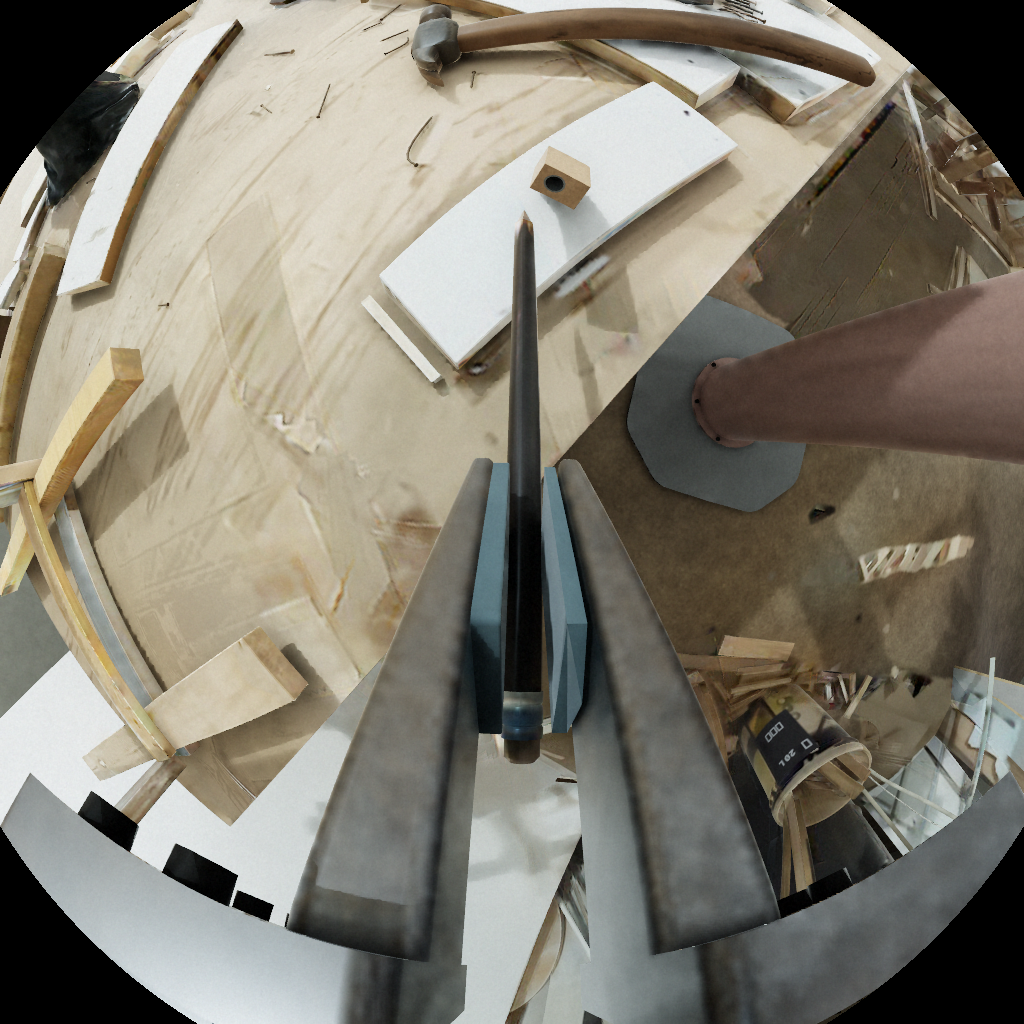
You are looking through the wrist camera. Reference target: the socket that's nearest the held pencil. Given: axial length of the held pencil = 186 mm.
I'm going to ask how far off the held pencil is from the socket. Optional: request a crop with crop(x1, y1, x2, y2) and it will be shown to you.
crop(460, 150, 570, 260)
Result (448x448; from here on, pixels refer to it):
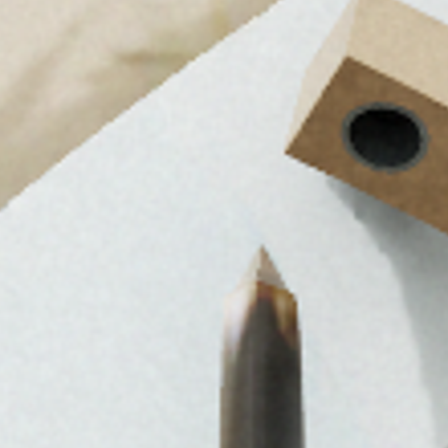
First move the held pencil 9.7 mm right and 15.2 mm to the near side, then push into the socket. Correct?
No. Tilt the held pencil's tail end 6 deg left, pivoting on its leading end. Then make that move, and slide it straight in.
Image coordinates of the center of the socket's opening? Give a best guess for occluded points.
(384, 137)
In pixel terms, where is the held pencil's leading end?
(261, 248)
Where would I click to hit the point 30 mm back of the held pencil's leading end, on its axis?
(262, 382)
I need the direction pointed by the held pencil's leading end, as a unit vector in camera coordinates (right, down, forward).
[0.02, -0.92, 0.39]
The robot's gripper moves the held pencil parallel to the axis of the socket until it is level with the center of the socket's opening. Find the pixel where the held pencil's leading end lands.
(263, 243)
